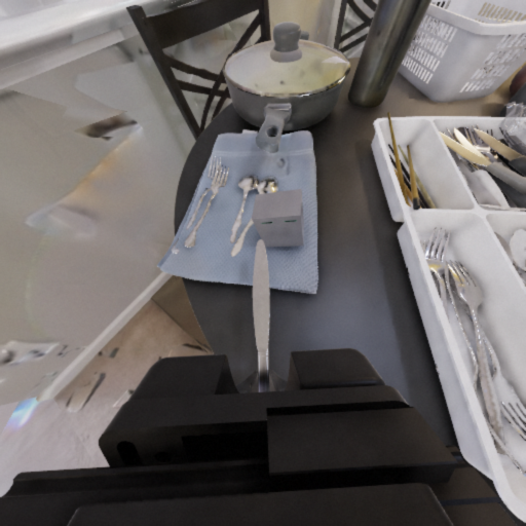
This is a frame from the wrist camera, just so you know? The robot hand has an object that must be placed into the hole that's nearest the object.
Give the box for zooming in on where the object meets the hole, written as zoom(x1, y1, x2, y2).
zoom(210, 190, 320, 300)
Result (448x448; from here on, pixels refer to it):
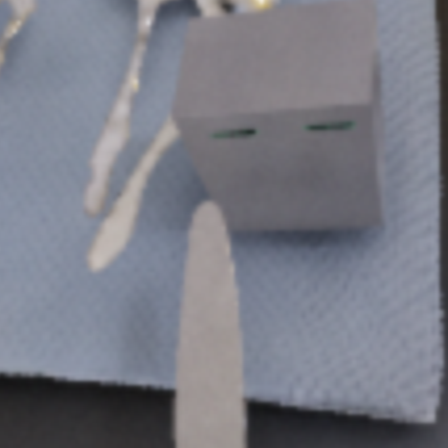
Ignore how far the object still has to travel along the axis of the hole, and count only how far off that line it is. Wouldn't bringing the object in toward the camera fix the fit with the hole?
Yes
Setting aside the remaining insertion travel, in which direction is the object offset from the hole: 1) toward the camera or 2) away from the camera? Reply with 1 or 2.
2
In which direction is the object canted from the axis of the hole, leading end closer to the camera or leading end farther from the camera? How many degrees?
0°
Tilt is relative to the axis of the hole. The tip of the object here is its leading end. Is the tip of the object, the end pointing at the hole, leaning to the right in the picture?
No
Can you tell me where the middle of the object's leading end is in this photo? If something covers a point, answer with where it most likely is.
(207, 202)
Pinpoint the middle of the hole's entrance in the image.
(233, 133)
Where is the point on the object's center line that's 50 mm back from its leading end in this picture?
(211, 372)
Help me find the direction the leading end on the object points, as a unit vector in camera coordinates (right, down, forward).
[-0.03, -0.92, 0.40]
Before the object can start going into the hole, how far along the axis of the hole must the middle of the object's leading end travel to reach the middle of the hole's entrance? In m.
0.020 m
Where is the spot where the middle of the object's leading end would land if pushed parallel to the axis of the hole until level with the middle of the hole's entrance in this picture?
(215, 146)
